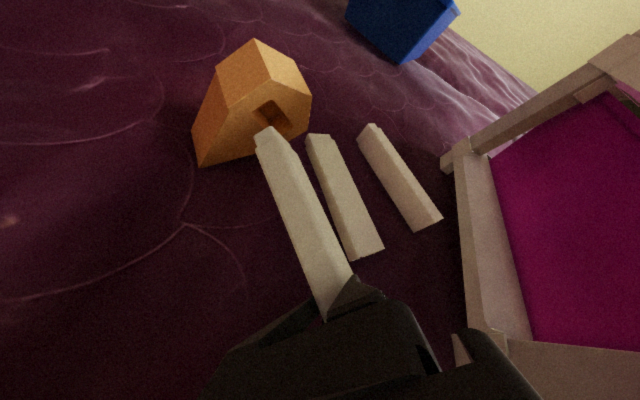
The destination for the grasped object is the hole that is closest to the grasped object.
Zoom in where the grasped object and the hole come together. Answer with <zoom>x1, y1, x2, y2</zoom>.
<zoom>120, 0, 480, 360</zoom>
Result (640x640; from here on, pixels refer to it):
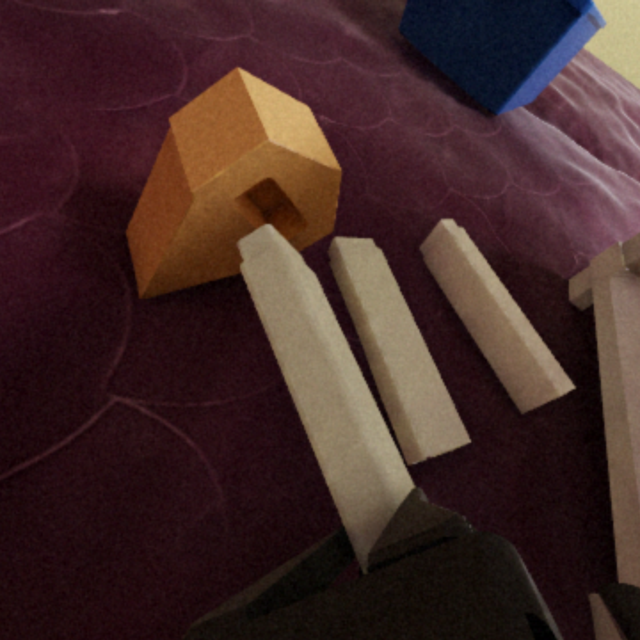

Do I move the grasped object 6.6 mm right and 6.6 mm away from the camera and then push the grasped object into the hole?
No. Tilt the grasped object's back end 2 degrees left and 4 degrees towards the camera, pivoting on its leading end. Then make that move, and push it straight in.

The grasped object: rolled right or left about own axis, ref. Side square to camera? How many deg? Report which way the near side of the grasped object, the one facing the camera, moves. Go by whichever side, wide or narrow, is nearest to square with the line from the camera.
left, 16 degrees

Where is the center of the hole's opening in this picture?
(273, 215)

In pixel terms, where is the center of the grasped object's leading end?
(272, 251)

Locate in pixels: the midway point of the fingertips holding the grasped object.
(397, 514)

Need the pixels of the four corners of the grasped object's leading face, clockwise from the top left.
(234, 243), (268, 222), (303, 257), (275, 274)

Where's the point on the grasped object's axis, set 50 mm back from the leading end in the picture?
(315, 349)

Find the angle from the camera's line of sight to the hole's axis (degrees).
46 degrees

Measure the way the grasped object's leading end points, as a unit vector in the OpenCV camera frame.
[-0.41, -0.87, 0.26]

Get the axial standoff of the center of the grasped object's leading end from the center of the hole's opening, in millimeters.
25.0 mm

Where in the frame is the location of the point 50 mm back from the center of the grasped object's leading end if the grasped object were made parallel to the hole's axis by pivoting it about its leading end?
(309, 348)

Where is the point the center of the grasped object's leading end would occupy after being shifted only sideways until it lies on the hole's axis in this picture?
(289, 255)

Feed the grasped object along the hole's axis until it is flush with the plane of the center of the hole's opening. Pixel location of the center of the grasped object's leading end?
(256, 209)
